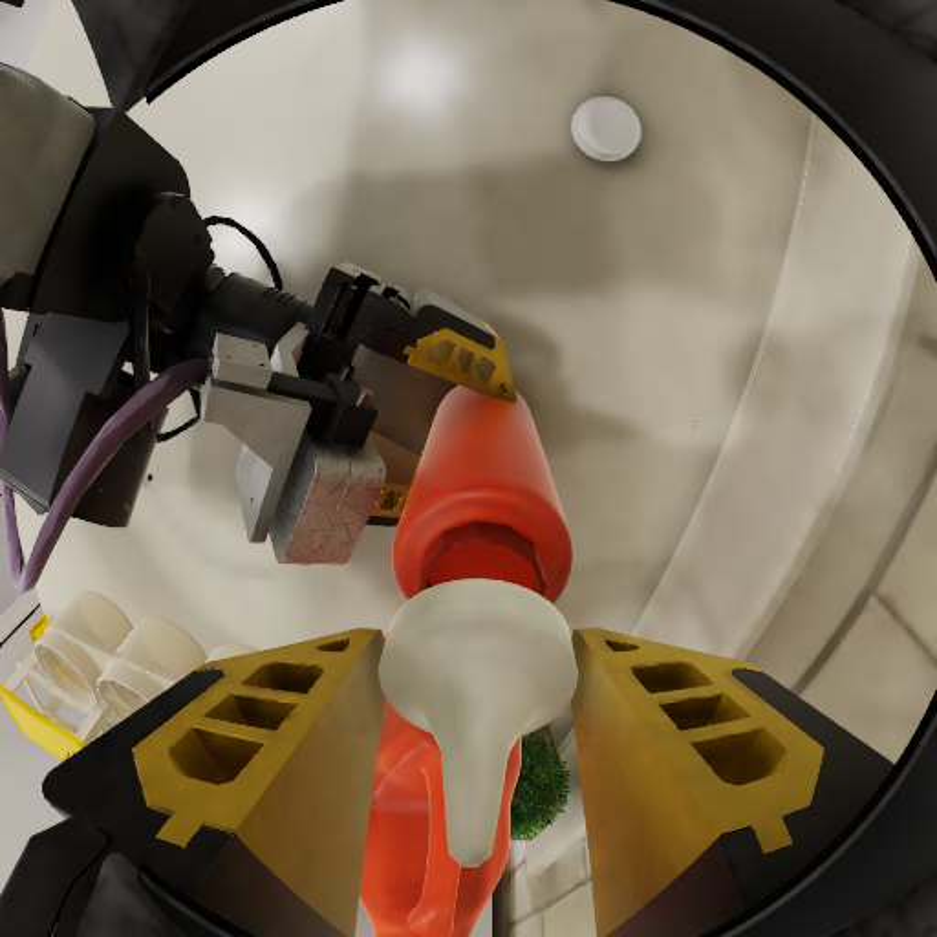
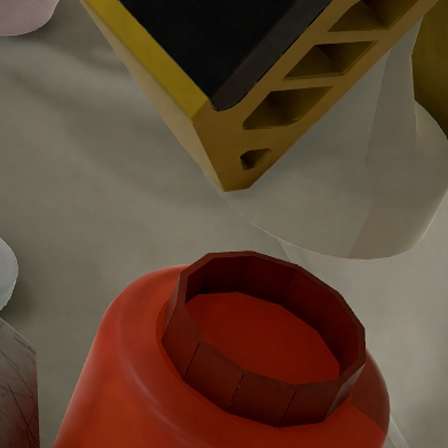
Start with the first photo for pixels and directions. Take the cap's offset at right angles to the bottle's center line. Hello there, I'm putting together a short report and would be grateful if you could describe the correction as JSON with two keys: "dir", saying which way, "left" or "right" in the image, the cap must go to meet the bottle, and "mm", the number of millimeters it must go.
{"dir": "right", "mm": 0.6}
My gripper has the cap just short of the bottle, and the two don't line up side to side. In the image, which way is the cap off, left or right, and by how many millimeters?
Left, 0.6 mm
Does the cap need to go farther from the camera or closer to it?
Farther from the camera, by 4.5 mm.
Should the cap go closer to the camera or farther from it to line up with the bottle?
Farther
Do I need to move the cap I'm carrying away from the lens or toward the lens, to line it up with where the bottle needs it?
I need to move it away from the lens.
